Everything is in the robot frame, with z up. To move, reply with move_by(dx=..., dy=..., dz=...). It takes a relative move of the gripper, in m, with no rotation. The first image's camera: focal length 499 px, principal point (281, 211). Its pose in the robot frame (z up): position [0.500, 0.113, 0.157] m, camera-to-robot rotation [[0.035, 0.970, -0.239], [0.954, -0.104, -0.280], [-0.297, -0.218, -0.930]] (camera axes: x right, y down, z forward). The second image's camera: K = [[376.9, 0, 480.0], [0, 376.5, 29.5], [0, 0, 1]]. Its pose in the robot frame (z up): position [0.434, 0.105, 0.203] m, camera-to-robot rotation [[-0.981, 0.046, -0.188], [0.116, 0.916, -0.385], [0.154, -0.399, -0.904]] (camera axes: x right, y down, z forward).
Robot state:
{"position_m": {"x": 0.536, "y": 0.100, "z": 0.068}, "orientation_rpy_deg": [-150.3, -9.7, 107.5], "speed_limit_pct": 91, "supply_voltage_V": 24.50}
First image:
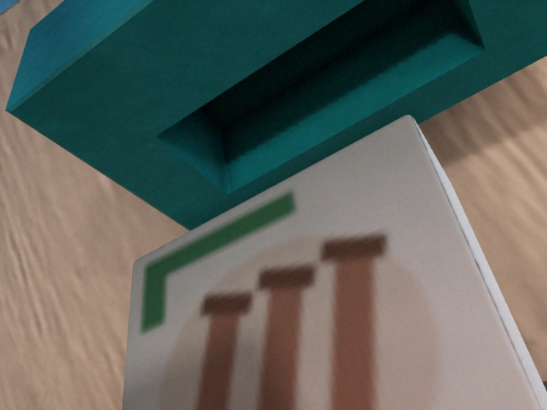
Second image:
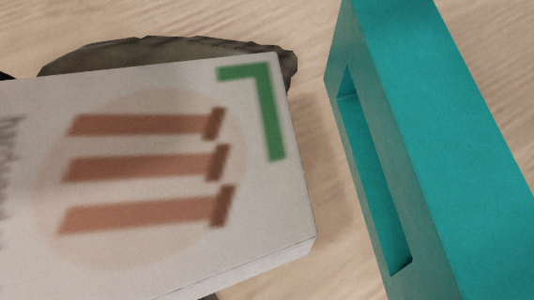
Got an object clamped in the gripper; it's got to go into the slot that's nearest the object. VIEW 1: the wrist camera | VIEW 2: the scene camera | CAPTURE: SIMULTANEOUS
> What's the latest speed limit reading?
91%

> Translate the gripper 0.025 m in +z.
move_by(dx=0.000, dy=0.000, dz=0.025)

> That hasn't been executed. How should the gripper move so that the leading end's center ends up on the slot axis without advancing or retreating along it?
move_by(dx=-0.008, dy=0.014, dz=0.012)
